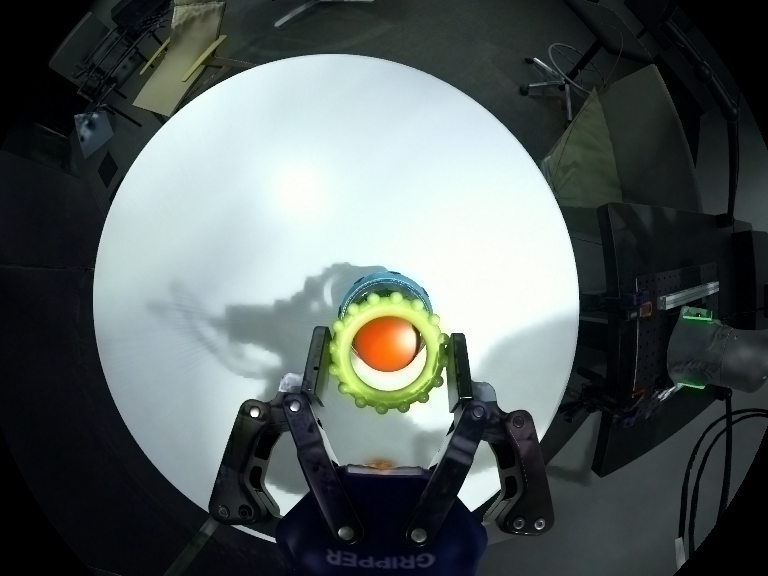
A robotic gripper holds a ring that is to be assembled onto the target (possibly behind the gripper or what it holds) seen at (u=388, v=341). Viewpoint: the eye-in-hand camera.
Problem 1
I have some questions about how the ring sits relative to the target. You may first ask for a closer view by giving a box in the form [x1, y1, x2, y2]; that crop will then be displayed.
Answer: [300, 280, 460, 440]
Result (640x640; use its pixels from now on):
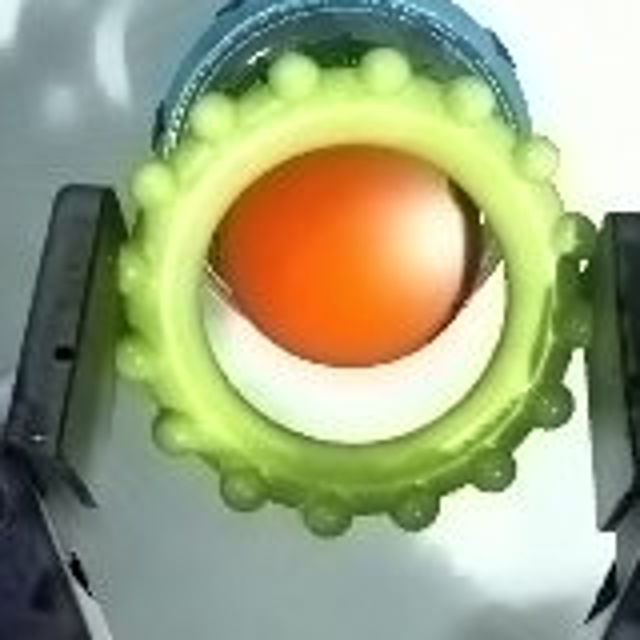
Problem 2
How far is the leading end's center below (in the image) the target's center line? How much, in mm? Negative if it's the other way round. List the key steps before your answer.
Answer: Leading end at [352, 289], target at [352, 245]
Gap along the axis ≈ 8.4 mm
Pushed straight on, it lands at [352, 277]
Its miss has a component of 31.6 px toward the bottom of the picture
Scale that way ≈ 6.52 px/mm
Offset = 31.6 / 6.52 = 4.8 mm
So: 4.8
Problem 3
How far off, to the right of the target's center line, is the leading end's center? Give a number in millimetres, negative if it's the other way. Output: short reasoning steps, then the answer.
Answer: Leading end at [352, 289], target at [352, 245]
Gap along the axis ≈ 8.4 mm
Pushed straight on, it lands at [352, 277]
Its miss has a component of 0.3 px to the right
Scale that way ≈ 6.7 px/mm
Offset = 0.3 / 6.7 = 0.0 mm
So: 0.0
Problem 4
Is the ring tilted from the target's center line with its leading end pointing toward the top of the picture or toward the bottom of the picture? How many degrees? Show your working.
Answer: Leading end at [352, 289]
10 mm back along its center line: [354, 300]
If it were straight, that would be at [353, 306]
The difference has a component of 5.8 px toward the top of the picture
At about 7.21 px/mm, that's 5.8 / 7.21 = 0.8 mm
Its rear end leans asin(0.8 / 10) = 5° that way, so its leading end points toward the bottom of the picture
So: down, 5°
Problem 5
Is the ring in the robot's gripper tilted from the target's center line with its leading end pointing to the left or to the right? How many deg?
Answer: 0°
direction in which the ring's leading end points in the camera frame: [0.00, 0.08, 1.00]
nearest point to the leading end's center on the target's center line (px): [352, 256]
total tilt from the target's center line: 5°
